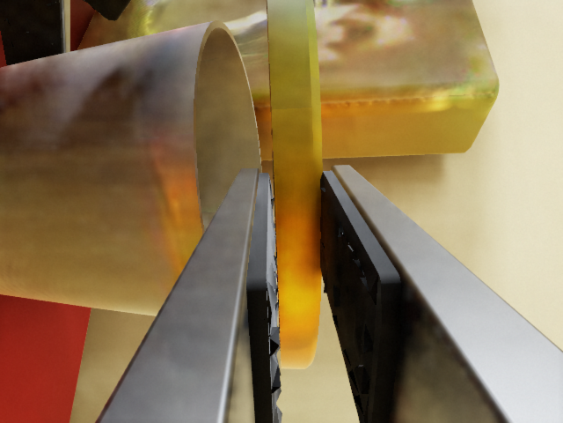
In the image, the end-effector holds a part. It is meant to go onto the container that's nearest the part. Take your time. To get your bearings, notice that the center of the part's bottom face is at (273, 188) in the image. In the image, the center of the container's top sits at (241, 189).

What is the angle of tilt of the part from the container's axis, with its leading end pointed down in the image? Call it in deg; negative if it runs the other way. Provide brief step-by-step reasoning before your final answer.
Leading end at (273, 188)
10 mm back along its center line: (300, 187)
If it were straight, that would be at (300, 188)
The difference has a component of 0.3 px up in the image
At about 2.73 px/mm, that's 0.3 / 2.73 = 0.1 mm
Its rear end leans asin(0.1 / 10) = 1° that way, so its leading end points down in the image
Answer: 1
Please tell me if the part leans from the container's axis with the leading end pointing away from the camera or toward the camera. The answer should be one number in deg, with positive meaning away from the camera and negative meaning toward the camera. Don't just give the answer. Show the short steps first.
If it were straight, the part would be seen about 81° from end-on
It's seen about 90° from end-on
Its rear end leans 90 - 81 = 9° away from the camera, so its leading end points toward the camera
Answer: -9
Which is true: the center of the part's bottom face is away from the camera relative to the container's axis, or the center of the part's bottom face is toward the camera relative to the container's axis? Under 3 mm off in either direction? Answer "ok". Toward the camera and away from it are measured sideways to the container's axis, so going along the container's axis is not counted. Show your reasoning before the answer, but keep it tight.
Leading end at (273, 188), container at (241, 189)
Gap along the axis ≈ 18.6 mm
Pushed straight on, it lands at (225, 190)
Its miss has a component of 16.5 px toward the camera
Scale that way ≈ 0.63 px/mm
Offset = 16.5 / 0.63 = 26.2 mm
Answer: toward
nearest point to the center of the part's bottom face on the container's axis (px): (282, 188)
